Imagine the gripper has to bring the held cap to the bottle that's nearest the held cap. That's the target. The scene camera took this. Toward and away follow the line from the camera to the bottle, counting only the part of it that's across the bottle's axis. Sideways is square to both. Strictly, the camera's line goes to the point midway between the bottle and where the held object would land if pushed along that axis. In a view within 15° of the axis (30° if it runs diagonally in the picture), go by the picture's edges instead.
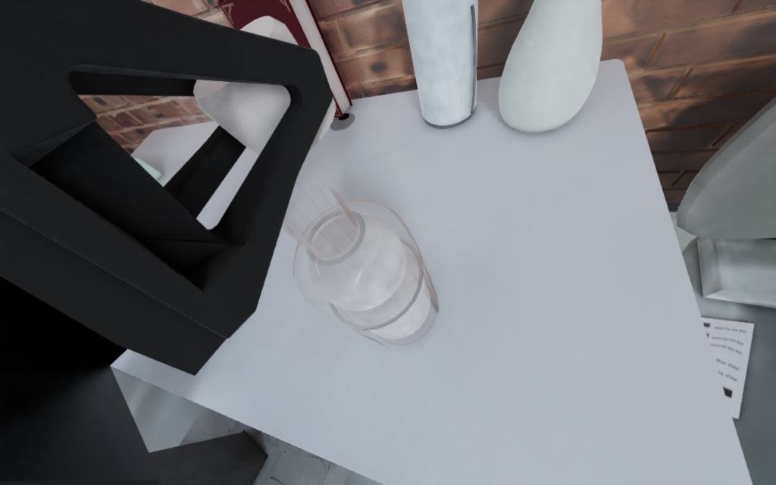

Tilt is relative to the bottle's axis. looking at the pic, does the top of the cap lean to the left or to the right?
left

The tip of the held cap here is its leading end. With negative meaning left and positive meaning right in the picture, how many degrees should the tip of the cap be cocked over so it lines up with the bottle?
-9°

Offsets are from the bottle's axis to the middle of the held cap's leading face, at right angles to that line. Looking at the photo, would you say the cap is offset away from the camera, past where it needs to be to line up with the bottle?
Yes

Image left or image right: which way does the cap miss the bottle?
Image right
